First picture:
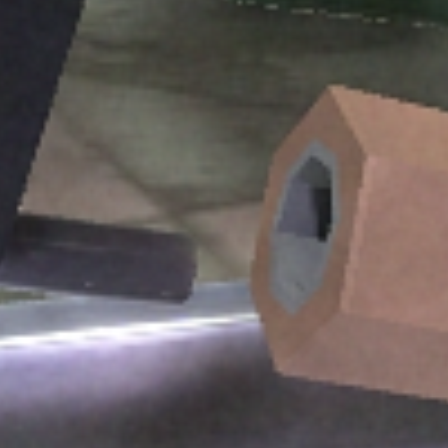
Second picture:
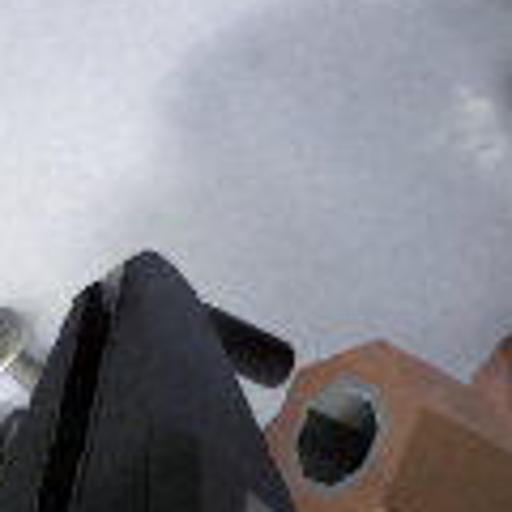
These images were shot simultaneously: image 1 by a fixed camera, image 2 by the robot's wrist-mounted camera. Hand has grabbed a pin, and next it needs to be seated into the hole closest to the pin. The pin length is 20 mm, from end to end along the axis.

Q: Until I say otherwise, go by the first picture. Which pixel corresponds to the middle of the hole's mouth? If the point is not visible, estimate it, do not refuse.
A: (303, 225)

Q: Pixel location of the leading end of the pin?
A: (186, 271)

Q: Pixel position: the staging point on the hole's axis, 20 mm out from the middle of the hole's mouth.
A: (18, 168)

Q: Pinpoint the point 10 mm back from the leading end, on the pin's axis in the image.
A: (42, 253)

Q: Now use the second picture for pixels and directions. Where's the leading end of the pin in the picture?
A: (279, 366)

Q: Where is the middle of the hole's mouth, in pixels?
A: (336, 436)

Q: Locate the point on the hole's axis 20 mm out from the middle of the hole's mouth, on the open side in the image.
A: (183, 361)

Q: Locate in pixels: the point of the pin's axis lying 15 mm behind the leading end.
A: (155, 307)

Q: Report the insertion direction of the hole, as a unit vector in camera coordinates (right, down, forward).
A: [0.76, 0.35, 0.55]

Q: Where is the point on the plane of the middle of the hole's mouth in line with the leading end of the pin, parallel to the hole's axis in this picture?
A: (330, 392)

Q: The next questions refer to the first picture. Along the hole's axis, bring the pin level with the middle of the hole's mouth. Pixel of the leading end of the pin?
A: (281, 288)

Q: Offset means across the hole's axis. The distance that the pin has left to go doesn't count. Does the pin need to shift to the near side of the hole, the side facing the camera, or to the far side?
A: near

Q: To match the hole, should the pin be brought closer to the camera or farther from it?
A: Closer

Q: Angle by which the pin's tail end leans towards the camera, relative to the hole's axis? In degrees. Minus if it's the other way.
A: 2

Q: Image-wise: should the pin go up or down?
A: Up

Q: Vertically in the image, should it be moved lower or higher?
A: Higher

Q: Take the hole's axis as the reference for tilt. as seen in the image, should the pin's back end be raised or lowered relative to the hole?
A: it should be raised.

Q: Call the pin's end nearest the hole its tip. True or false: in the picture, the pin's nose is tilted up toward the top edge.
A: True

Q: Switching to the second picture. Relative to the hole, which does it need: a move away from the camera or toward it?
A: toward

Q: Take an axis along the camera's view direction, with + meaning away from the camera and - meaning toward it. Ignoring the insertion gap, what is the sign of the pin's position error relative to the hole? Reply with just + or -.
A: +
